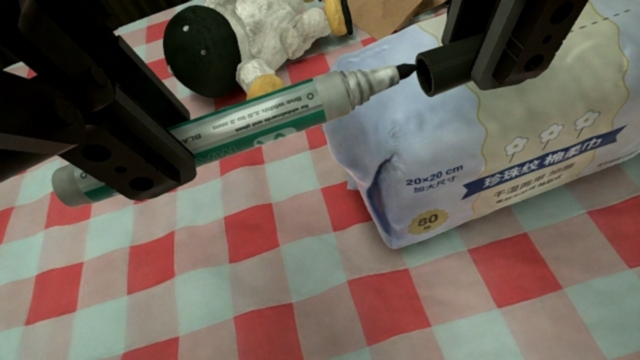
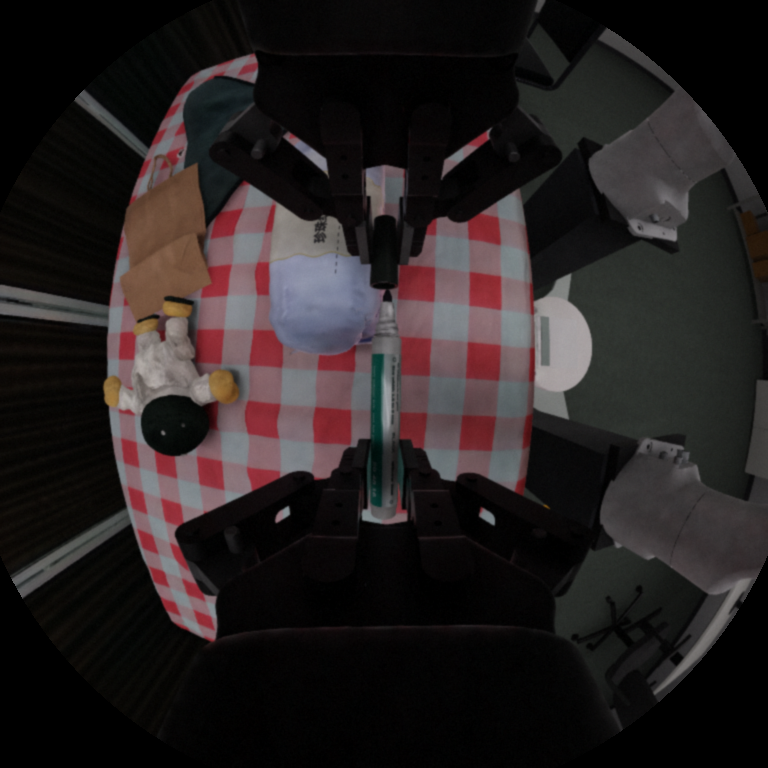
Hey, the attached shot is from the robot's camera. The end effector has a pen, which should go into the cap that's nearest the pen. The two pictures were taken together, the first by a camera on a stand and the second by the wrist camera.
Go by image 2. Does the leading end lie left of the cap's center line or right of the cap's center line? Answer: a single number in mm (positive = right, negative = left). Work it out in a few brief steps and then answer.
Leading end at [387, 289], cap at [384, 286]
Gap along the axis ≈ 4.0 mm
Pushed straight in, it lands at [387, 282]
Its miss has a component of 3.5 px right
Scale that way ≈ 1.8 px/mm
Offset = 3.5 / 1.8 = 1.9 mm
Final answer: 1.9
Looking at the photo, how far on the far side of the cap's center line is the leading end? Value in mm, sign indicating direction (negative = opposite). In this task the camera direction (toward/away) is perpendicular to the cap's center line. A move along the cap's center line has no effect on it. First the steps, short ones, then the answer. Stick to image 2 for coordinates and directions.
Image 2: leading end at [387, 289], cap at [384, 286]
Image 1: leading end at [416, 66], cap at [424, 75]
Let g be the gap along the axis, d the offset away from image 2's camera, and s the offset to the right in image 2
s ≈ 1.9 mm
In image 2 it looks 1.9 mm out along the axis: 0.96 g + 0.27 d = 1.9
In image 1 it looks -3.8 mm across the axis (down is positive): 0.71 d + 0.7 s = -3.8
Solving: g = 4.0 mm, d = -7.2 mm
Final answer: -7.2
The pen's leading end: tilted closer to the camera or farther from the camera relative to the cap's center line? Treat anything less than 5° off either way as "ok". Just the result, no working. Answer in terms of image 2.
ok
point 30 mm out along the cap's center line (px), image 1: [346, 103]
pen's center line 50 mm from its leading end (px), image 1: [279, 114]
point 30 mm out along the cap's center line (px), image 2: [383, 338]
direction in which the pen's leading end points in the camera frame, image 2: [0.02, -1.00, -0.05]
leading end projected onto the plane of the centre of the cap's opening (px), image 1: [427, 62]
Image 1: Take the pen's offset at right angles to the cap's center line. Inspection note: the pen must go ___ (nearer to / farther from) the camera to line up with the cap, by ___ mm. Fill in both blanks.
Farther from, 6.4 mm
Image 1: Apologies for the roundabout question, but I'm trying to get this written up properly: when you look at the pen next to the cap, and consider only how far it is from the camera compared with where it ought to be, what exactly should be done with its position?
Move it farther from the camera
